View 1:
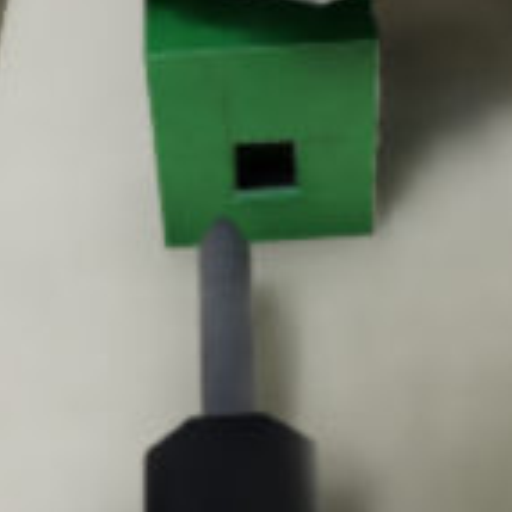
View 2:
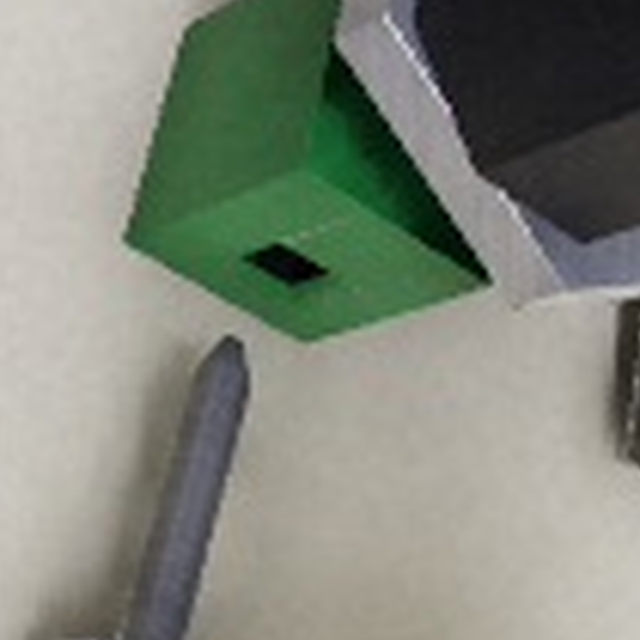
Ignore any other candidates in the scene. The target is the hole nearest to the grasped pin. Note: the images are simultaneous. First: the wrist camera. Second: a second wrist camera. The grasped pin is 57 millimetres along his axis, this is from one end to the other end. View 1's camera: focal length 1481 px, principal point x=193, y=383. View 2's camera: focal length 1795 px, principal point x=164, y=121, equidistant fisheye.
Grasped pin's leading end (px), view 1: x=222, y=222
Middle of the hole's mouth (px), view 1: x=266, y=169
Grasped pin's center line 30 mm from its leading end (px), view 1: x=232, y=472
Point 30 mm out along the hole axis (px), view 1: x=280, y=393
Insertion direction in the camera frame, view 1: [-0.01, -0.75, 0.66]
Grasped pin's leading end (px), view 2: x=233, y=338
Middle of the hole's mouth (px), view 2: x=285, y=269
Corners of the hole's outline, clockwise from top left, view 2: x=236, y=262, x=280, y=244, x=334, y=276, x=289, y=293
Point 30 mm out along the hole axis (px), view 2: x=203, y=591
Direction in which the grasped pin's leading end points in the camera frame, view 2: [0.25, -0.83, 0.49]
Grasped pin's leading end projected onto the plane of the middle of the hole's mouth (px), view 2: x=258, y=241
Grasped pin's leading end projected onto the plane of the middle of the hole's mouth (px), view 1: x=220, y=159
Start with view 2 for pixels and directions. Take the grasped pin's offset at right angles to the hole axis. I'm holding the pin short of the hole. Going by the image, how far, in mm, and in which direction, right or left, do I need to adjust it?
2.8 mm, right
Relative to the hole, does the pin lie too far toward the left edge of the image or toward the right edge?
It lies too far toward the left edge.
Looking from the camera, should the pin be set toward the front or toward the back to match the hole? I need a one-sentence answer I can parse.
It should be set toward the back.
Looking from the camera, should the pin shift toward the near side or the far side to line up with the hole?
Far side
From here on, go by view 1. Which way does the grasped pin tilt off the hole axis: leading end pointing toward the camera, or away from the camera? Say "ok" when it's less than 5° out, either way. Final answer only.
ok
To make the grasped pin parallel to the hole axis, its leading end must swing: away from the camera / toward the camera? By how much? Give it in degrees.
Away, 1°
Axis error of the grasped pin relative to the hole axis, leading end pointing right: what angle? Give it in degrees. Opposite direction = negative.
0
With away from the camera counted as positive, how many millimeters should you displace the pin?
1.7 mm
